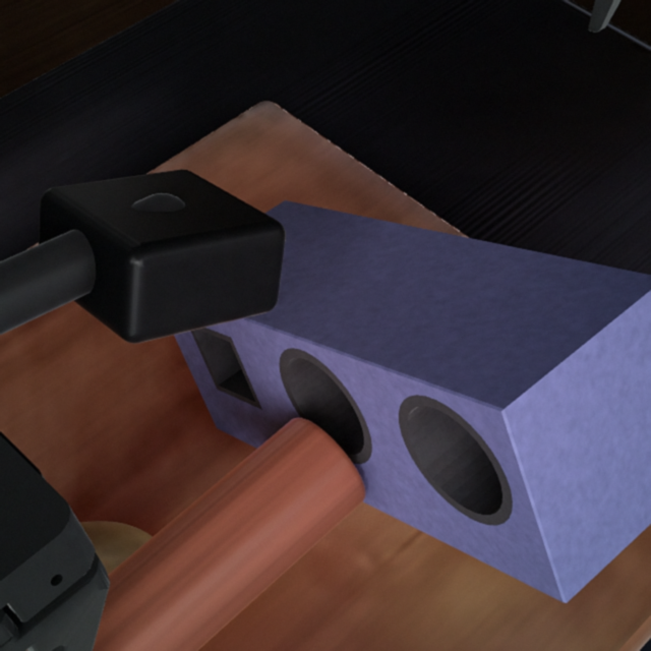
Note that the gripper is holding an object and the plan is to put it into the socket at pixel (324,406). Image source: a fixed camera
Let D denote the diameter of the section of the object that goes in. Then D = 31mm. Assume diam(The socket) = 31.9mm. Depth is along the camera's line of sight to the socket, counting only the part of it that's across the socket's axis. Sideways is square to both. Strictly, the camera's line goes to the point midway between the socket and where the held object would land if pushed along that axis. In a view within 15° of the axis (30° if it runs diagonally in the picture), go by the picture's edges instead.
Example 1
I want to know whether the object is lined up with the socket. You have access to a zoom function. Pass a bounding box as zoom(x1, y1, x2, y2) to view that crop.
zoom(70, 261, 460, 651)
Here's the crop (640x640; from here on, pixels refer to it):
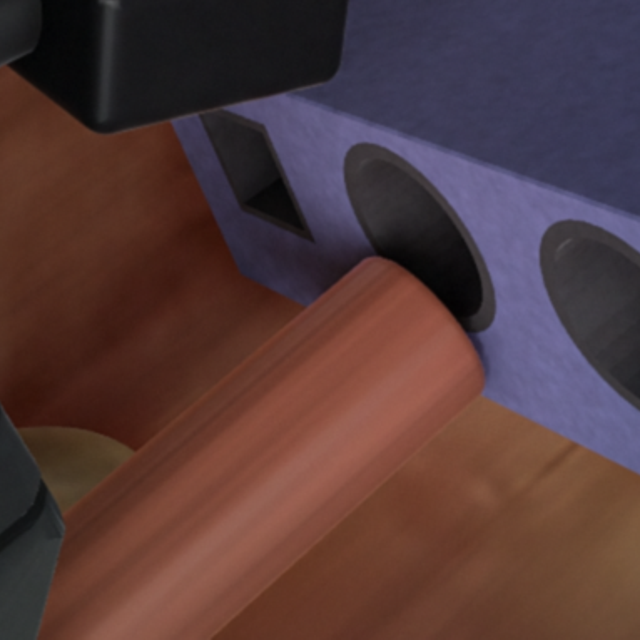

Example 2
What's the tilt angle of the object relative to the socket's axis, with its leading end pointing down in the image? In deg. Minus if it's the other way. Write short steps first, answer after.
Leading end at (428, 321)
50 mm back along its center line: (209, 512)
If it were straight, that would be at (202, 494)
The difference has a component of 18.9 px down in the image
At about 6.09 px/mm, that's 18.9 / 6.09 = 3.1 mm
Its rear end leans asin(3.1 / 50) = 4° that way, so its leading end points up in the image
=> -4

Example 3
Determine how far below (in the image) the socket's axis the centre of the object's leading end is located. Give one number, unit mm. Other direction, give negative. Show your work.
Leading end at (428, 321), socket at (417, 238)
Gap along the axis ≈ 1.7 mm
Pushed straight in, it lands at (435, 316)
Its miss has a component of 72.6 px down in the image
Scale that way ≈ 5.83 px/mm
Offset = 72.6 / 5.83 = 12.5 mm
=> 12.5

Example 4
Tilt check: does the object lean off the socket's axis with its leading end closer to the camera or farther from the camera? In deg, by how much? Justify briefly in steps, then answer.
Leading end at (428, 321)
50 mm back along its center line: (209, 512)
If it were straight, that would be at (202, 494)
The difference has a component of 7.0 px farther from the camera
At about 1.48 px/mm, that's 7.0 / 1.48 = 4.7 mm
Its rear end leans asin(4.7 / 50) = 5° that way, so its leading end points closer to the camera
=> Closer, 5 degrees

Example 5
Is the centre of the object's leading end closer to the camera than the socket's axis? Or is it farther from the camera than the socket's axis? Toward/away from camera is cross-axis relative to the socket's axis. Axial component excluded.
Farther

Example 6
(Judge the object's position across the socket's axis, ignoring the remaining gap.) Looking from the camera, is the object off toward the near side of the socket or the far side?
Far side
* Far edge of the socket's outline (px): (390, 261)
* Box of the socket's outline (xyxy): [355, 158, 482, 317]
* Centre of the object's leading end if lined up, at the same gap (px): (410, 244)
